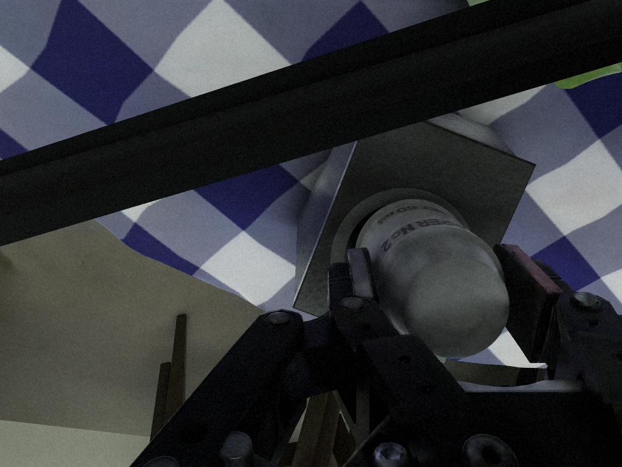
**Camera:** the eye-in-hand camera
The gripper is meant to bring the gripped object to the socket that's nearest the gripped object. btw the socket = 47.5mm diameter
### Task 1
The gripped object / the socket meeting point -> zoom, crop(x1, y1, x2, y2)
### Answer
crop(240, 110, 510, 380)
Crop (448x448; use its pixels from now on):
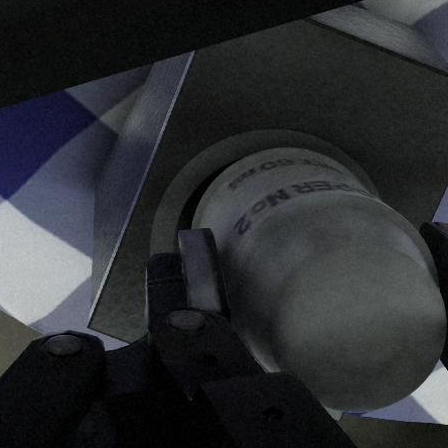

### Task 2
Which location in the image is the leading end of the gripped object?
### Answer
(283, 241)

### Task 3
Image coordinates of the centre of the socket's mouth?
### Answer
(269, 249)

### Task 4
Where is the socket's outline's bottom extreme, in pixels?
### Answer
(266, 342)

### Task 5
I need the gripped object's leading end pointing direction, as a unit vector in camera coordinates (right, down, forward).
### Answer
[0.02, -0.17, 0.99]

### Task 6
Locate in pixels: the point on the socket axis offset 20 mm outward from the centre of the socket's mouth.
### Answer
(283, 268)

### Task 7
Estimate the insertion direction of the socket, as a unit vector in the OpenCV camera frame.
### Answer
[0.03, -0.16, 0.99]

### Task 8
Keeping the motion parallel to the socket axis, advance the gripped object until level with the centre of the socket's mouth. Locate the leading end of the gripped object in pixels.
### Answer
(283, 240)

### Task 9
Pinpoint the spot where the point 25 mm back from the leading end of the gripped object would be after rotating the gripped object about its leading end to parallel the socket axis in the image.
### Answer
(304, 265)

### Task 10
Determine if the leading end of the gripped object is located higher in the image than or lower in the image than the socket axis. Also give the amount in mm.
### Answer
2.3 mm higher

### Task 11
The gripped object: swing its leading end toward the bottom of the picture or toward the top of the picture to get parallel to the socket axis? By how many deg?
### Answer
0°

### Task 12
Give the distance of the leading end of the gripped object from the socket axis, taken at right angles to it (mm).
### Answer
3.9
